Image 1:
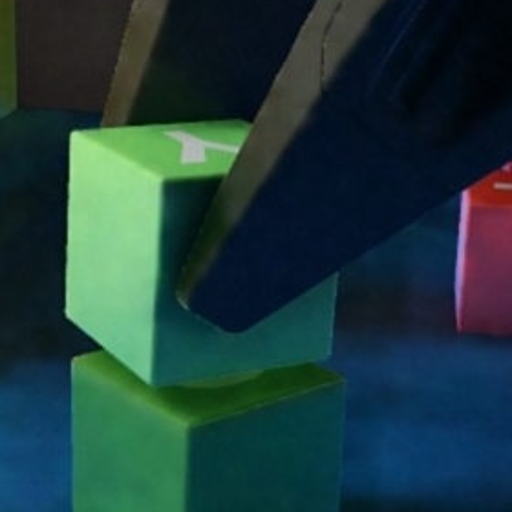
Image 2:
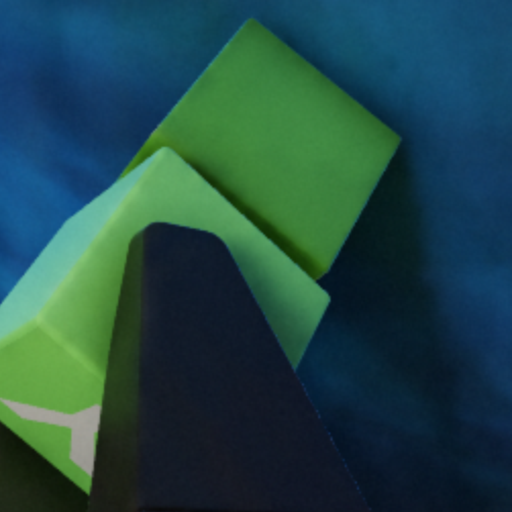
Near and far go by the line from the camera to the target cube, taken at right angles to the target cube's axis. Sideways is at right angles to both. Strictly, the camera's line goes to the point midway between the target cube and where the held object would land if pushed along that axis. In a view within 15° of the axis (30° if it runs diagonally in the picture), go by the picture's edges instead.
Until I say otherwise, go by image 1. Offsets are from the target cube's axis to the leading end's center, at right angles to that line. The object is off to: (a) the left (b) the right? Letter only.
a
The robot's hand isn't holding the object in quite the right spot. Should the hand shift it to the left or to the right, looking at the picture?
It should shift it to the right.
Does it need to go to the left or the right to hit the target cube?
right
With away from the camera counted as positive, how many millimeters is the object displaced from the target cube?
2 mm
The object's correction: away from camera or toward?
Toward the camera.
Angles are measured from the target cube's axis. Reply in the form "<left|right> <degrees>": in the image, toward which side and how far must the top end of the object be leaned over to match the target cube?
left 2
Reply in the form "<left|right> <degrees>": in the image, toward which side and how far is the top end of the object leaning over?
right 2
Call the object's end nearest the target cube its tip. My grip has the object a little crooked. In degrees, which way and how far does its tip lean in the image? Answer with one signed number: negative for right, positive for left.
2°
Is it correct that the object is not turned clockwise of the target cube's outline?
No
